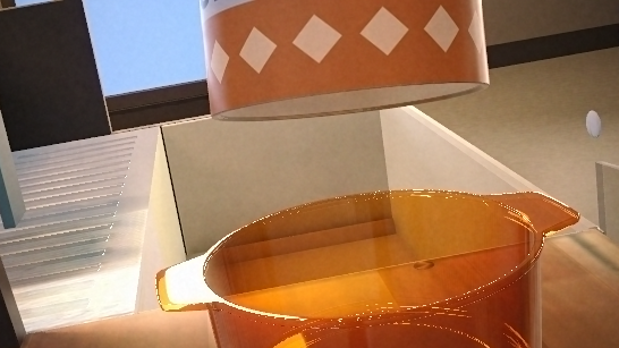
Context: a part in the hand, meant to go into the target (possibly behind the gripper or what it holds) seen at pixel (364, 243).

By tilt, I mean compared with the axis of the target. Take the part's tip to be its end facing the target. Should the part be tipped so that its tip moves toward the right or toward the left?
Its tip should move toward the right.
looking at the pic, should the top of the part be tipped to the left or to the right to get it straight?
left
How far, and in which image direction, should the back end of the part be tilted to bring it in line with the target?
2° to the left
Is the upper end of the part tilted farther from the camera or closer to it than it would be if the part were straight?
farther
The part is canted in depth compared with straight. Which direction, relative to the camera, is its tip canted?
Toward the camera
